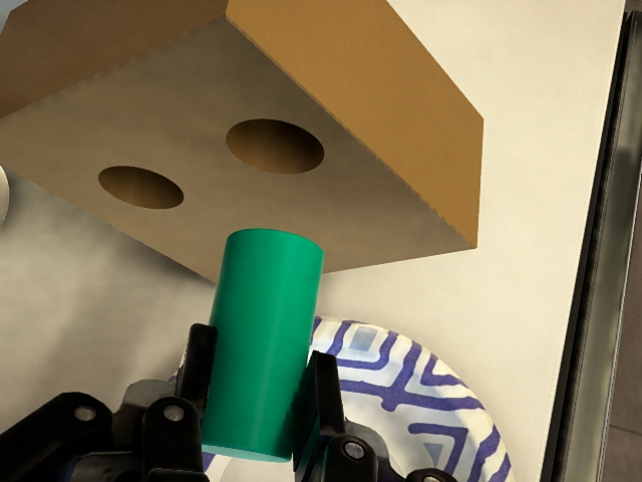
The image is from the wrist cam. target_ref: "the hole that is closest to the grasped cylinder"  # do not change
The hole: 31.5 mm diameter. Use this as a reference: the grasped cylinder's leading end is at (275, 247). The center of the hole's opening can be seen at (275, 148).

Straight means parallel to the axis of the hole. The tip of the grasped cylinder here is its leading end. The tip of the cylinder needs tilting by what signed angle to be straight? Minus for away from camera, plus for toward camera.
-4°

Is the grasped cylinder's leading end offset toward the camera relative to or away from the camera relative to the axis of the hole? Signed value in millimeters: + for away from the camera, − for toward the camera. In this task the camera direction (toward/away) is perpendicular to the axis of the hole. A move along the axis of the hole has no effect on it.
+3

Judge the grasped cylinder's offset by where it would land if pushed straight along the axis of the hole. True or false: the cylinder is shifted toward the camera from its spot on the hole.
False
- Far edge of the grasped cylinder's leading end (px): (272, 262)
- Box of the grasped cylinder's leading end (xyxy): [226, 227, 324, 264]
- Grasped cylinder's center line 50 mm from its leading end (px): (246, 412)
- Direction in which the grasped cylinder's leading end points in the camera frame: [0.14, -0.92, 0.36]
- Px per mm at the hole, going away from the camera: 1.7
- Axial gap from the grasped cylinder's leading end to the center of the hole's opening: 32 mm
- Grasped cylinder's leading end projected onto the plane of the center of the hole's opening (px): (292, 156)
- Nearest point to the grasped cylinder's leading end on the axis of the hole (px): (257, 239)
